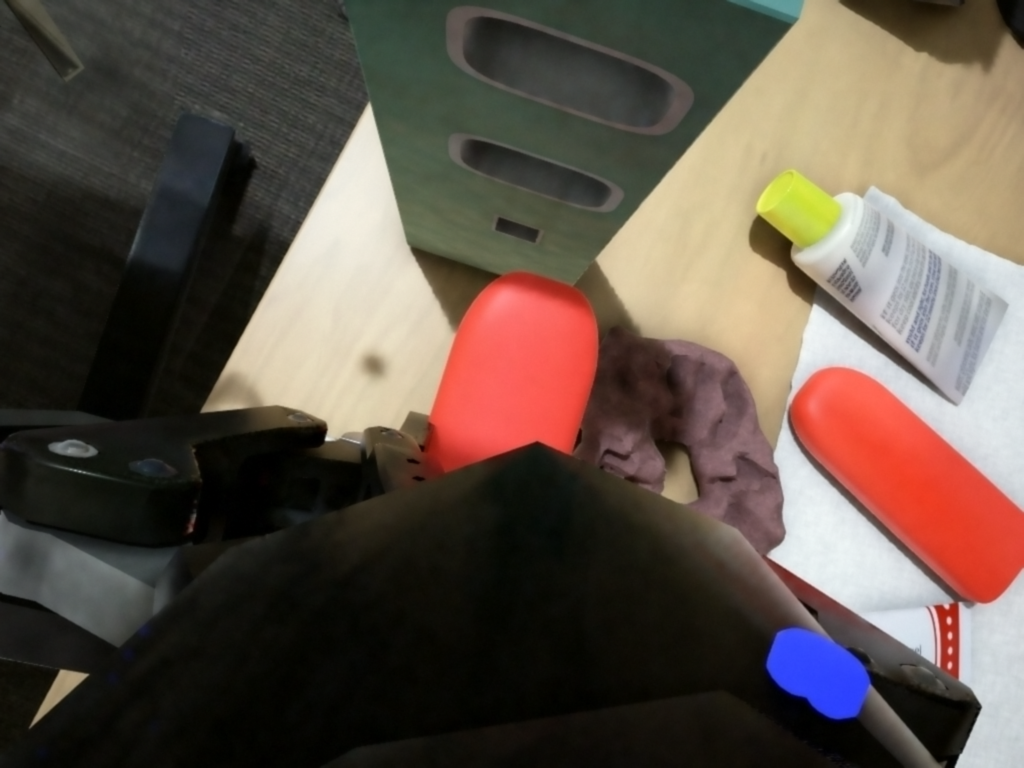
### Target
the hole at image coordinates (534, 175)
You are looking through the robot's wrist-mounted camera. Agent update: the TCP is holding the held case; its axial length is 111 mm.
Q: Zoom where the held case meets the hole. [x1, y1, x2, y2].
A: [360, 90, 800, 530]
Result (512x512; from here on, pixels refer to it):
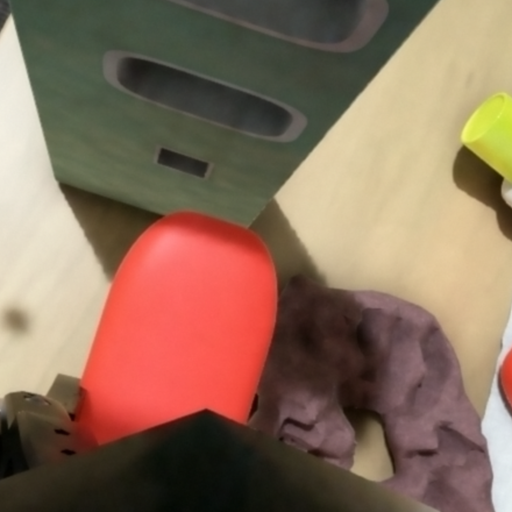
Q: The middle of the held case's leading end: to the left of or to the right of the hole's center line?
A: right
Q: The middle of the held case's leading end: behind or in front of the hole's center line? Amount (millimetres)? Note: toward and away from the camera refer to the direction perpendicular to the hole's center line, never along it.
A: behind, 13.6 mm
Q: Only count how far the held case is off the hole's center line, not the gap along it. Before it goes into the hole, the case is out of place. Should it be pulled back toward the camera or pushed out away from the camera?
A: Pulled back
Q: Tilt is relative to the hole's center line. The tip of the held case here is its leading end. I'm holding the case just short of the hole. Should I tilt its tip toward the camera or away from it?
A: Away from the camera.
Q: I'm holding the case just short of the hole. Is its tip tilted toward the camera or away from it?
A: Toward the camera.
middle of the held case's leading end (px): (219, 219)
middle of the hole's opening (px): (203, 99)
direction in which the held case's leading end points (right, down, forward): [0.29, -0.95, -0.14]
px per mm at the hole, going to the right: 4.7
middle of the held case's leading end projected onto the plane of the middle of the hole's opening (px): (244, 137)
